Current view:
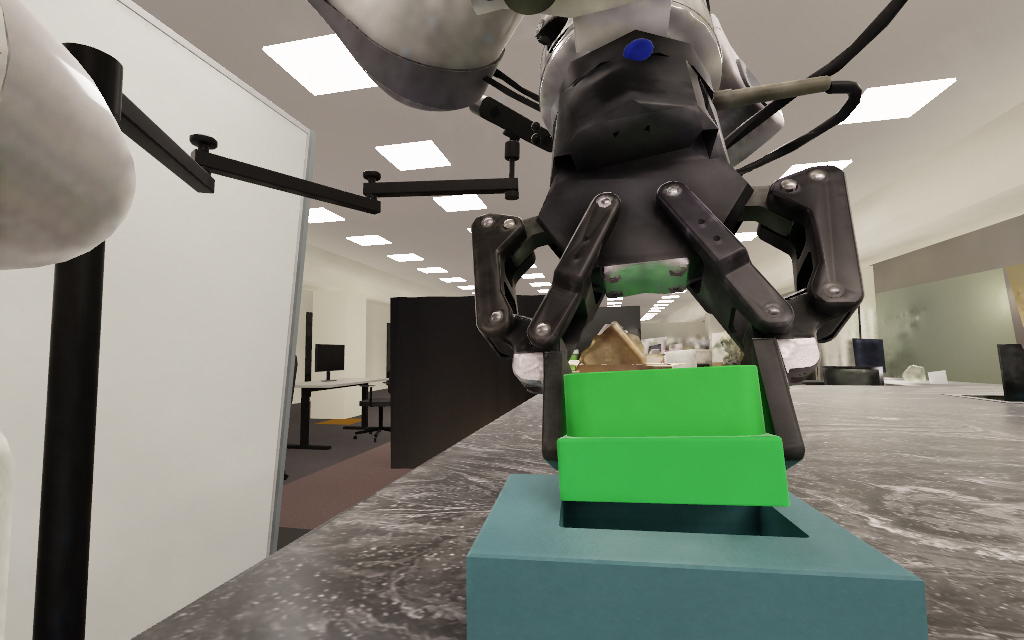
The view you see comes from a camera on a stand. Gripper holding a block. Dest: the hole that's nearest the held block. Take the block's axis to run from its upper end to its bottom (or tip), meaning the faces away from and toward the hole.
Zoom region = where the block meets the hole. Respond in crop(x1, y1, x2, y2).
crop(390, 110, 920, 640)
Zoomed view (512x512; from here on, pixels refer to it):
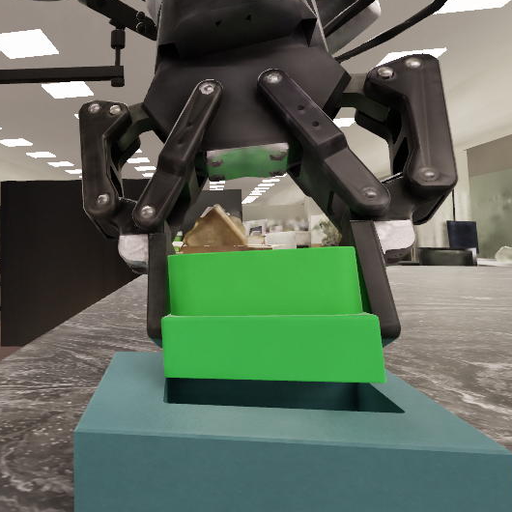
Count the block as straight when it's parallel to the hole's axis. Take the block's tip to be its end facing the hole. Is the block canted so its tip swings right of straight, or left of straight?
Right
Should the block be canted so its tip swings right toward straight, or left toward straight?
Left
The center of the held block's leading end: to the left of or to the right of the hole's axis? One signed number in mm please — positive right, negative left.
-0.5
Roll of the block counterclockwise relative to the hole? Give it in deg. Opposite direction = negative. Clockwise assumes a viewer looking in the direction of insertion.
-8
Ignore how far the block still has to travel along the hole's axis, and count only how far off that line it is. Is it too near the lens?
No
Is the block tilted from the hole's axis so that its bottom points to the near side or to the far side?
near side
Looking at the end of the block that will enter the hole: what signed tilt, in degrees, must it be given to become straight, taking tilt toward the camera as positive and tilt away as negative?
-5°
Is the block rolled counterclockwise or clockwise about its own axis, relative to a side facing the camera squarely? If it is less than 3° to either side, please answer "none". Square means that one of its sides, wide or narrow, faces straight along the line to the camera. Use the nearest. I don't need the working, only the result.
none
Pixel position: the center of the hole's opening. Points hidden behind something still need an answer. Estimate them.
(268, 386)
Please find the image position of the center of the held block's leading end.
(265, 369)
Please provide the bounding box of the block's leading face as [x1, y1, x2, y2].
[163, 358, 388, 383]
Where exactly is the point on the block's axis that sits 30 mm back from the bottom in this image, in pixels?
(257, 277)
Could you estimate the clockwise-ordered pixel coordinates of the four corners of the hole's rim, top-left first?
(166, 366), (355, 372), (407, 413), (163, 403)
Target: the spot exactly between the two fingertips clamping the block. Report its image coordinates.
(265, 359)
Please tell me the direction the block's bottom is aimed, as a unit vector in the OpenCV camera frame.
[0.04, 0.98, -0.17]
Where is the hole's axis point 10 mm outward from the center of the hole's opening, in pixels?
(266, 355)
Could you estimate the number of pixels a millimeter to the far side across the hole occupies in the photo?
1.0
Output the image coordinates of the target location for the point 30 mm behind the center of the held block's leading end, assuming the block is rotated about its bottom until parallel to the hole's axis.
(262, 278)
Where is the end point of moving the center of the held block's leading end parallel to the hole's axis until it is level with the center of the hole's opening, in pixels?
(266, 384)
